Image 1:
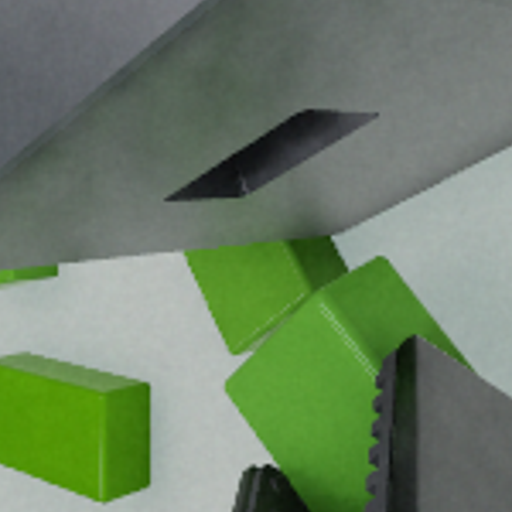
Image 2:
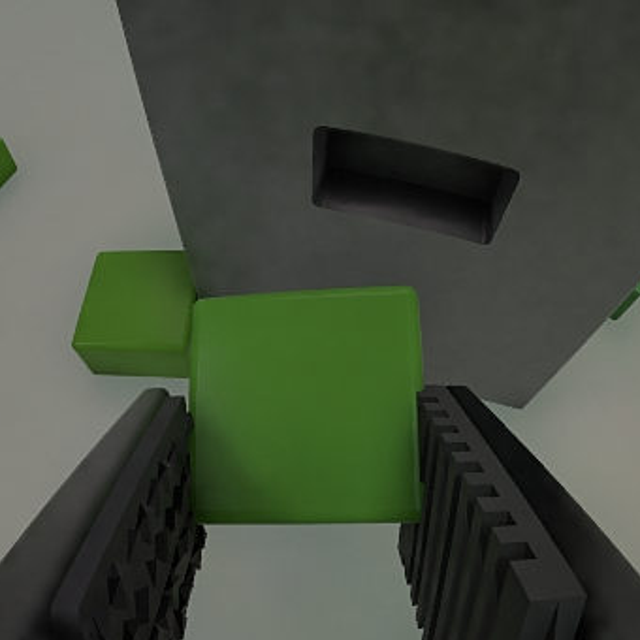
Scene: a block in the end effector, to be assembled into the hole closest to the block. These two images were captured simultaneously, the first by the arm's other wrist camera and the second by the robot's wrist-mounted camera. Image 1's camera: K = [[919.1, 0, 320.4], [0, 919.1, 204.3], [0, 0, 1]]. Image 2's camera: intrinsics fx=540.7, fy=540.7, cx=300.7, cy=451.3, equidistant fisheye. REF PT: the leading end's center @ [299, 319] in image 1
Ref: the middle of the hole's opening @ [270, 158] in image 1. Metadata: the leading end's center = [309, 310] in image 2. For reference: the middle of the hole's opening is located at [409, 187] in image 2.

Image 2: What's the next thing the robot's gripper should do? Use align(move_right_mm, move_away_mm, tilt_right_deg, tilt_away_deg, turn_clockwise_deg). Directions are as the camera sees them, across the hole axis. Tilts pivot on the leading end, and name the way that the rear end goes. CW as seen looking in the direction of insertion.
align(9.7, -6.9, -15, -10, 7)
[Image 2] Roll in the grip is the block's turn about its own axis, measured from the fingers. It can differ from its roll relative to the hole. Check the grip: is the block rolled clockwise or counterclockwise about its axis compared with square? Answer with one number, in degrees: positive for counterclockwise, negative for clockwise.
8
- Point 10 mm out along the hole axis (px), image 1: [292, 223]
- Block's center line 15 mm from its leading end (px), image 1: [360, 402]
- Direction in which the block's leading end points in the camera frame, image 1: [-0.60, -0.77, 0.20]
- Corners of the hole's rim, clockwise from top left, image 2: [313, 124], [522, 172], [489, 246], [311, 206]
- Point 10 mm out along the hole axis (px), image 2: [400, 234]
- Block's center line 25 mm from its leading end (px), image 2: [311, 493]
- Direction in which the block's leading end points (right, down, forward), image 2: [-0.01, -0.99, 0.11]
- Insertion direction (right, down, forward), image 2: [0.24, -0.93, 0.29]
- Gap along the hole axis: 0.0217 m
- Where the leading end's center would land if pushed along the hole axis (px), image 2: [340, 201]
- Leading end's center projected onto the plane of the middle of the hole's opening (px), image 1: [253, 185]
